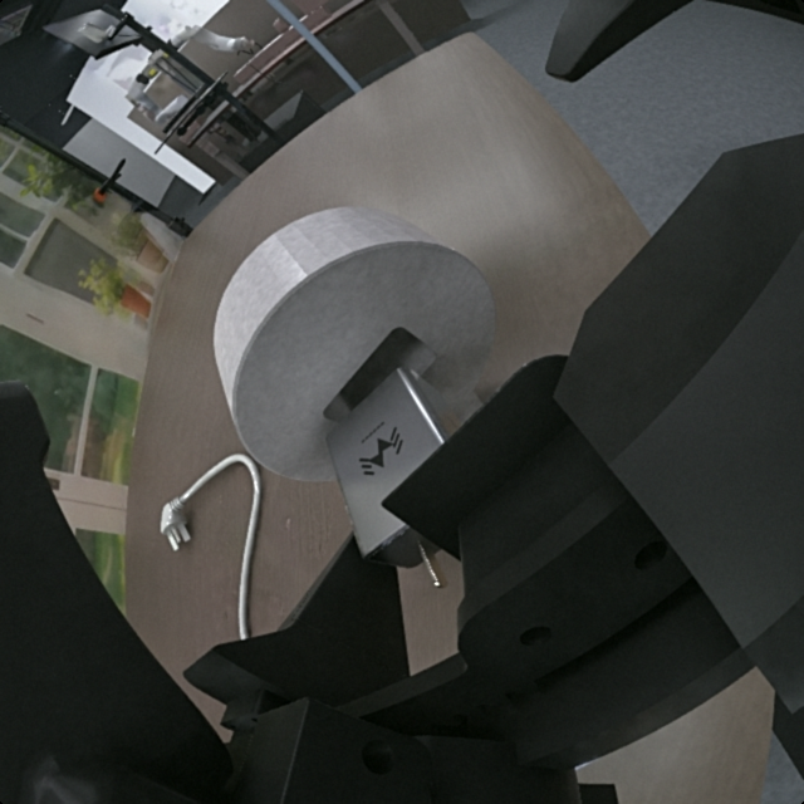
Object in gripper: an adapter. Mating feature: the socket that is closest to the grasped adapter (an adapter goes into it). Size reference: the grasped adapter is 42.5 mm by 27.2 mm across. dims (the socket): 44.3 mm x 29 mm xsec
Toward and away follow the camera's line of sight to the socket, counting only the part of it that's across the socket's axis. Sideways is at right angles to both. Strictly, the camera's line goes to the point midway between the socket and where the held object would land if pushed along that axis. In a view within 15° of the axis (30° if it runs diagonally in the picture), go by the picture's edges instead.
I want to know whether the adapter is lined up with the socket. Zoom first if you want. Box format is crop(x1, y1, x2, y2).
crop(220, 240, 590, 610)
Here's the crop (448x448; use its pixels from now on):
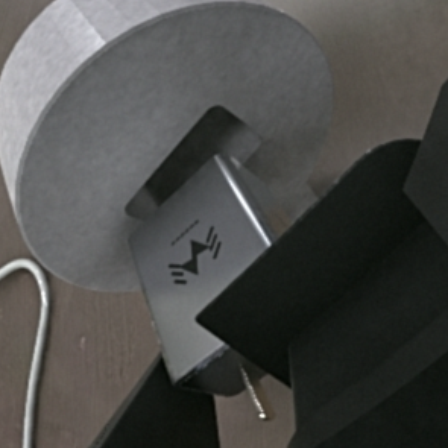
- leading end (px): (198, 214)
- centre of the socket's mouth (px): (195, 174)
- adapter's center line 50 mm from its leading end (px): (260, 345)
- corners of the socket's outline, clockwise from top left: (215, 100), (266, 138), (179, 233), (119, 212)
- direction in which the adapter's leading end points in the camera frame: [-0.34, -0.63, 0.70]
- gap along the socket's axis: 8.3 mm
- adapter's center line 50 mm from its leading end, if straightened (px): (289, 340)
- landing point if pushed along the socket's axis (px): (186, 197)
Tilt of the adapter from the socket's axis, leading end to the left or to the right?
right
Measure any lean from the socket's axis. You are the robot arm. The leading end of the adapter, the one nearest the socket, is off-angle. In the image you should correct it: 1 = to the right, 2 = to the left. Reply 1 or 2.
2
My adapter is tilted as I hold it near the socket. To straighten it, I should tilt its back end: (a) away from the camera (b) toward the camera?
a
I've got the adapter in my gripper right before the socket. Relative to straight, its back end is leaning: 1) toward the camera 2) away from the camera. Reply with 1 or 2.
1
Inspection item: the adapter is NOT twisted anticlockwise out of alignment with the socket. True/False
True
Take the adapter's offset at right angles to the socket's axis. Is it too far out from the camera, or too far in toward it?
Too far out from the camera, 6.6 mm.
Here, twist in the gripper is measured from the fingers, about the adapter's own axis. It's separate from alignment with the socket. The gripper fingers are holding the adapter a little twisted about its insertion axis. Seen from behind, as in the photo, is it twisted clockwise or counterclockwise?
Clockwise
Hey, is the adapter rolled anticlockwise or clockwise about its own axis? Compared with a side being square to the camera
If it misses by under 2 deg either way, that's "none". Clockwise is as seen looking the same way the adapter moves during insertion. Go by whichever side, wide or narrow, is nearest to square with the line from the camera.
anticlockwise
